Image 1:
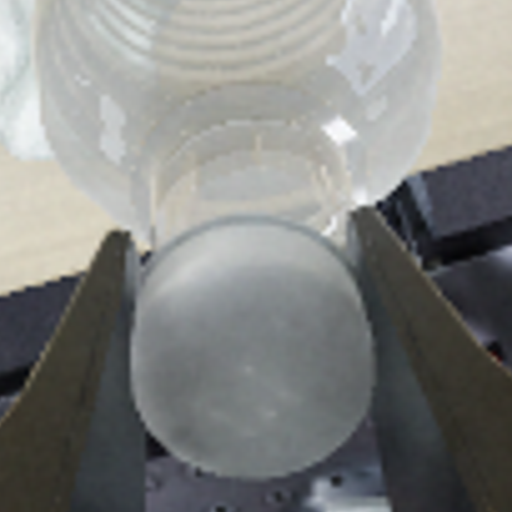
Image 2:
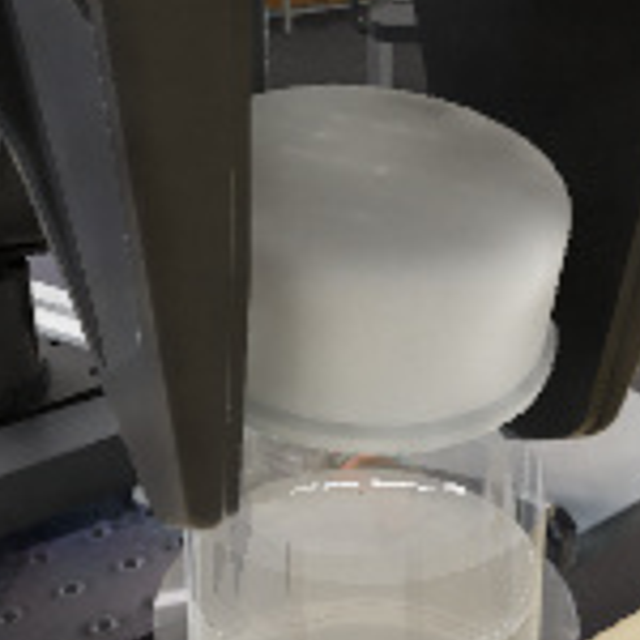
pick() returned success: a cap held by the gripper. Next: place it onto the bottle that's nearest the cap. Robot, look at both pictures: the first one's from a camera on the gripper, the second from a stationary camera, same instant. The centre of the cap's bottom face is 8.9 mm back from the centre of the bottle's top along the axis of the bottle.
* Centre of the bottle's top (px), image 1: [256, 241]
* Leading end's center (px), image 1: [248, 327]
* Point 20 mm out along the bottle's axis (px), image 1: [268, 350]
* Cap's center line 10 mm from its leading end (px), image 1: [252, 367]
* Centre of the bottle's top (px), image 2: [361, 468]
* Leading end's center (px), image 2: [349, 316]
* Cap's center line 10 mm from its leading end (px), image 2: [365, 195]
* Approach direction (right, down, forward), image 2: [0.04, 0.92, 0.38]
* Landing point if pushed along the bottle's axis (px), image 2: [350, 426]
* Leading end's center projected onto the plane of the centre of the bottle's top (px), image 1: [244, 281]
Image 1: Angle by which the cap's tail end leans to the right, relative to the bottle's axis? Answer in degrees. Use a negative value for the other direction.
0
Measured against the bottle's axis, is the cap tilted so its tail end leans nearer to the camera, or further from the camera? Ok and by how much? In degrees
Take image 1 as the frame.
Nearer, 14 degrees
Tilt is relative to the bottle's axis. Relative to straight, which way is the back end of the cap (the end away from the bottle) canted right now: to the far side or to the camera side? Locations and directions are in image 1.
Camera side
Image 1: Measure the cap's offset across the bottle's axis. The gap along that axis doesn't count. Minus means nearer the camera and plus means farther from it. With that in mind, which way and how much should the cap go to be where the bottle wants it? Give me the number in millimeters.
-5.7 mm
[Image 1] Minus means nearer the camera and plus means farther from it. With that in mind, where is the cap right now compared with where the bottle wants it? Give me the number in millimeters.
+5.7 mm
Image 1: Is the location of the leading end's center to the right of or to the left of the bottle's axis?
Left
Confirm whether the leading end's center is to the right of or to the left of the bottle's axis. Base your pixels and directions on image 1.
Left
